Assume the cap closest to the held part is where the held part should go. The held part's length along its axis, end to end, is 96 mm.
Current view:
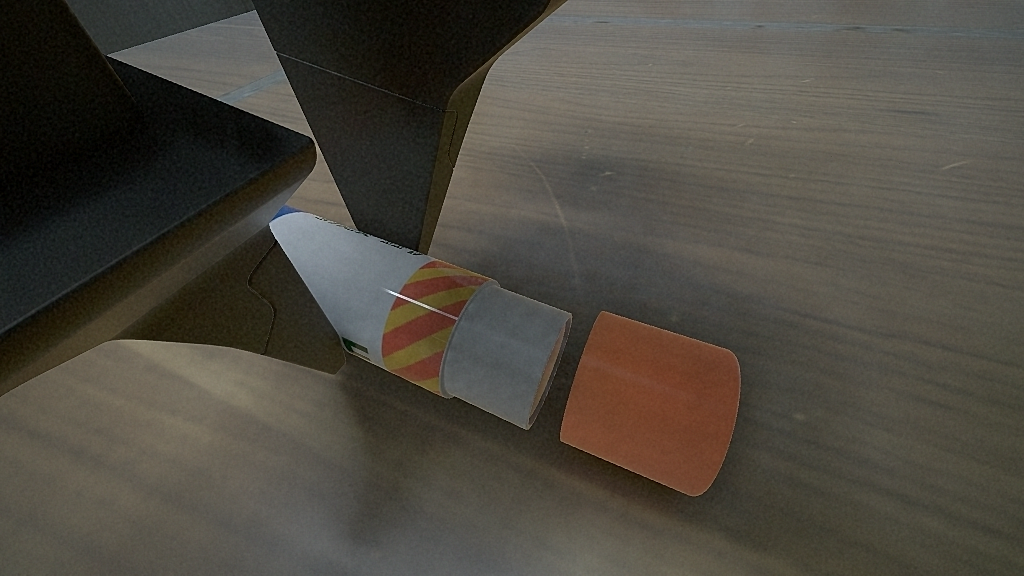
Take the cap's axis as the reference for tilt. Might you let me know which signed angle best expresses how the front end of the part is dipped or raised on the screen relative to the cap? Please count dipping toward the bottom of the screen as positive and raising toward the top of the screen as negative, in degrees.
+2°
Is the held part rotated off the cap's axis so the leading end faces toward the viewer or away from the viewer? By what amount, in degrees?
4° away
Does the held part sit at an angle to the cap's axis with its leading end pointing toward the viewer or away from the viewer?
away
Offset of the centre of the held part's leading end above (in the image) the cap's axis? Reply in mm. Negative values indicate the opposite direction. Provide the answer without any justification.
-1.5
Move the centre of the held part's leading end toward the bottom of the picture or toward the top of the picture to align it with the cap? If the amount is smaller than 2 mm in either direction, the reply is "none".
none
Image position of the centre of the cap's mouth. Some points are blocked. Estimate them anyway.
(583, 374)
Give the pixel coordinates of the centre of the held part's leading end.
(551, 370)
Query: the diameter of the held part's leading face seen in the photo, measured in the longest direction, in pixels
124
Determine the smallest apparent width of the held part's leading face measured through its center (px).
12
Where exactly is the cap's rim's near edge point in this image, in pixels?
(576, 371)
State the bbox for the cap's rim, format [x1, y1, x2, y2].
[561, 315, 601, 436]
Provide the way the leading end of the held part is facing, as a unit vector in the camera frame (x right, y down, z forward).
[0.91, 0.33, -0.27]
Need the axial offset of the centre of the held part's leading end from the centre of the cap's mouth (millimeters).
5.9
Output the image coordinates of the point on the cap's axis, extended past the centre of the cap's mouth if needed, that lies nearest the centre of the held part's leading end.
(555, 364)
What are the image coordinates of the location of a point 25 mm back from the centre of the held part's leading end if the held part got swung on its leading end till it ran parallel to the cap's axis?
(446, 332)
